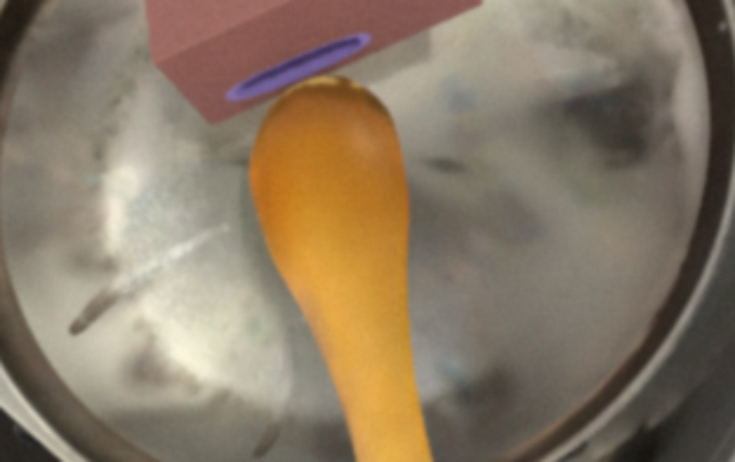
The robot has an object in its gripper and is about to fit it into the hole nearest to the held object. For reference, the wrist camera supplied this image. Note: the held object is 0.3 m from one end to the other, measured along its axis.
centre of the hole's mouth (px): (297, 68)
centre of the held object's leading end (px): (304, 84)
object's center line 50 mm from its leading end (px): (335, 213)
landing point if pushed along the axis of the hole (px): (301, 75)
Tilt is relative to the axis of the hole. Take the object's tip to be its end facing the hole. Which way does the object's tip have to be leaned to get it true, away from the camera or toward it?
Toward
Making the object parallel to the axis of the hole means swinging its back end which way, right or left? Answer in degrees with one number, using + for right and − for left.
1
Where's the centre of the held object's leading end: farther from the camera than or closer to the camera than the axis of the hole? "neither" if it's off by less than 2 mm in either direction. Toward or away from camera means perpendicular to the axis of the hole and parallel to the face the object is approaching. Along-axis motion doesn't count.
farther
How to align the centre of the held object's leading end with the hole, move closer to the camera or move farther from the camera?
closer
